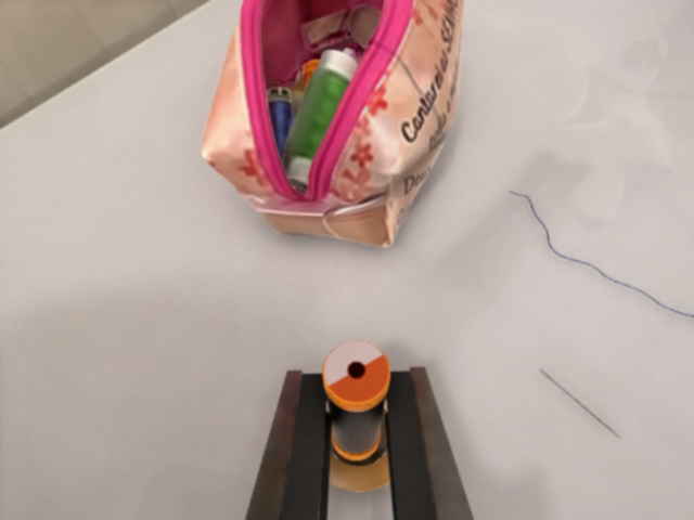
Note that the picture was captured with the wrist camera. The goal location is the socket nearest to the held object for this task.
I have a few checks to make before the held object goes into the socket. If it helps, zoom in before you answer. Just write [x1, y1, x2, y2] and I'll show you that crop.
[280, 330, 470, 520]
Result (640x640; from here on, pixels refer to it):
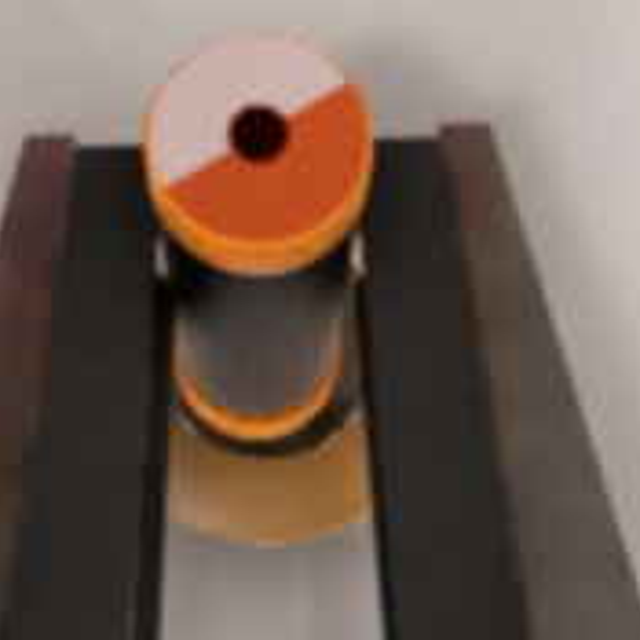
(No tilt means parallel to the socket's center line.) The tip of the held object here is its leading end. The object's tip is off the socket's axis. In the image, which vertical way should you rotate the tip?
Up
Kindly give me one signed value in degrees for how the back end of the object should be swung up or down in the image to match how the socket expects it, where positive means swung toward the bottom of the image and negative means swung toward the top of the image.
+12°
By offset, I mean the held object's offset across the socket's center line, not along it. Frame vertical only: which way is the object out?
Toward the bottom
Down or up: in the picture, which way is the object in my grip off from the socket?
down
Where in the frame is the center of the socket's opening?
[262, 316]
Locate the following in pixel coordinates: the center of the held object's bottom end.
[256, 353]
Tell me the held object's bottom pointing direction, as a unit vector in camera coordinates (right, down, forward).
[0.01, 0.60, 0.80]
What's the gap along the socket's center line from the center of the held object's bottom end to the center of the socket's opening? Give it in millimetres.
Unclear from nearly end-on: about 0 to 10 mm. A side view would help.
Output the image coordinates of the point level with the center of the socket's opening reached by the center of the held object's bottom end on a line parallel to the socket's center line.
[256, 354]
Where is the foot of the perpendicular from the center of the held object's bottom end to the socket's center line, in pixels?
[262, 313]
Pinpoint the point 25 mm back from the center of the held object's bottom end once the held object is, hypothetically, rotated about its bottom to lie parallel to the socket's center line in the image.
[256, 337]
